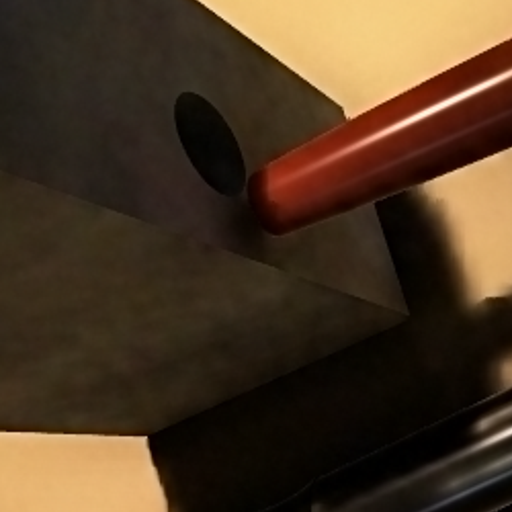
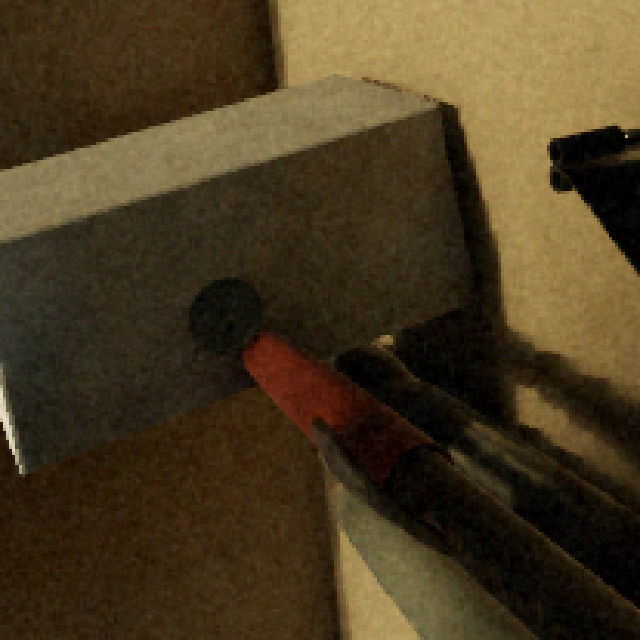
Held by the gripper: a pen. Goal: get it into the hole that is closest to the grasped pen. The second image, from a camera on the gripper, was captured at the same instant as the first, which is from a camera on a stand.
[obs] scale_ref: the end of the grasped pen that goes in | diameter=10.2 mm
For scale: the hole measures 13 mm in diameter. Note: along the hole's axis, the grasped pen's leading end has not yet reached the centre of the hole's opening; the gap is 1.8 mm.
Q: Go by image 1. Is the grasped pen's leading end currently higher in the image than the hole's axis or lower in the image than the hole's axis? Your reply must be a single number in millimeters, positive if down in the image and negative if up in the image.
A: +8.8

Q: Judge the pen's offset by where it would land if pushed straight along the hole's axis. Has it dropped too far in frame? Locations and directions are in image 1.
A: Yes

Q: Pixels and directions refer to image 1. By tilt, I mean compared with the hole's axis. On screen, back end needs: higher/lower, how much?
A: Higher, 2°

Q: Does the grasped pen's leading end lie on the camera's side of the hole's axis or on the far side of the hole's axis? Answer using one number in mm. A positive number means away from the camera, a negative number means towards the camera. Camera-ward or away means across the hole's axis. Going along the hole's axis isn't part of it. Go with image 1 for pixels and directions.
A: +0.3
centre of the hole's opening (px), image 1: (211, 143)
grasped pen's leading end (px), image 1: (262, 206)
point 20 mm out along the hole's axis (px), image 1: (365, 61)
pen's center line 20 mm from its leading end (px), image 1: (424, 133)
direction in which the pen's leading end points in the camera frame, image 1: [-0.88, 0.42, 0.21]
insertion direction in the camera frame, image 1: [-0.86, 0.45, 0.24]
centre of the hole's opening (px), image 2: (225, 316)
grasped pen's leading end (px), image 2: (263, 352)
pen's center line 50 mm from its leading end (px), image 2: (402, 468)
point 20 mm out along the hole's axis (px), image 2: (263, 353)
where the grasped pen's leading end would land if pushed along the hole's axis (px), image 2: (260, 348)
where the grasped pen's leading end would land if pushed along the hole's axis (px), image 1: (248, 213)
